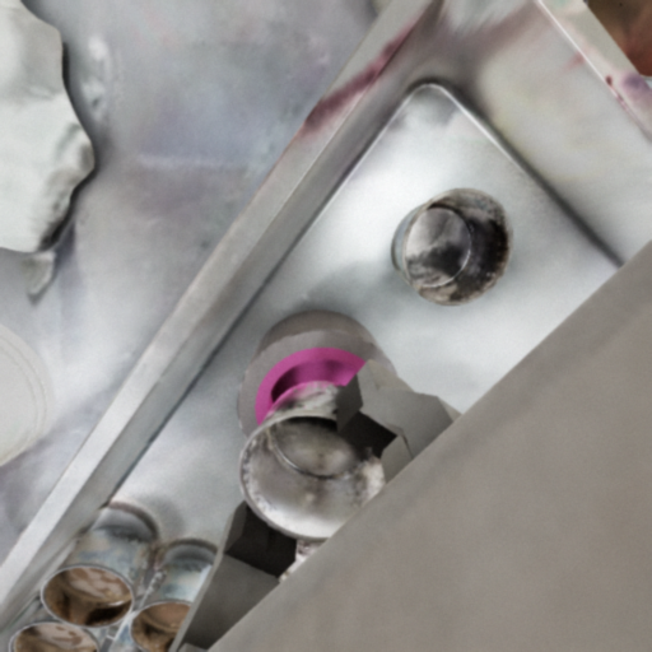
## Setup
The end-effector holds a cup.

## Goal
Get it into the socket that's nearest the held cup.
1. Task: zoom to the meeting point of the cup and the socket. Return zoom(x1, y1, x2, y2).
zoom(210, 320, 390, 500)
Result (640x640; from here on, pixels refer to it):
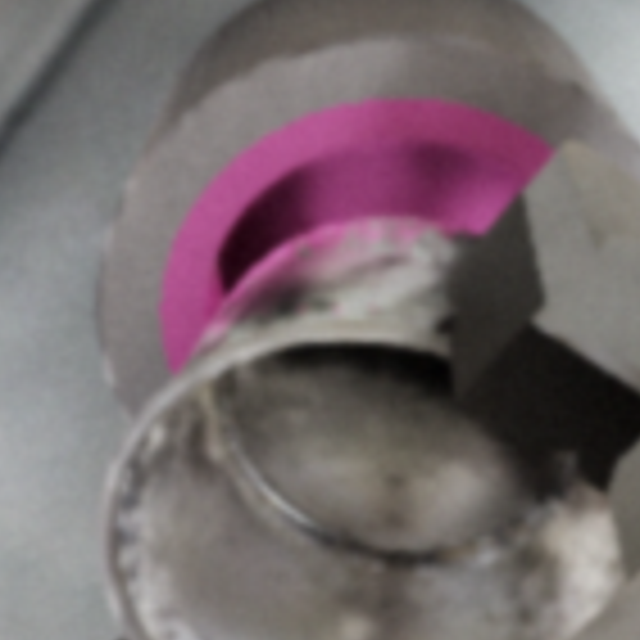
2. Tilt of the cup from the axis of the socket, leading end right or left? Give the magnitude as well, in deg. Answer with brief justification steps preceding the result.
Leading end at (403, 392)
20 mm back along its center line: (373, 537)
If it were straight, that would be at (417, 541)
The difference has a component of 43.2 px left
At about 12.55 px/mm, that's 43.2 / 12.55 = 3.4 mm
Its tail end leans asin(3.4 / 20) = 10° that way, so its leading end points right
Answer: 10° right
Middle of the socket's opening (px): (397, 316)
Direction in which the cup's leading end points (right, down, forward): [0.11, -0.26, 0.96]
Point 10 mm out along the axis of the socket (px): (403, 369)
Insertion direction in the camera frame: [-0.07, -0.27, 0.96]
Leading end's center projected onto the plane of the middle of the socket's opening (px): (395, 317)
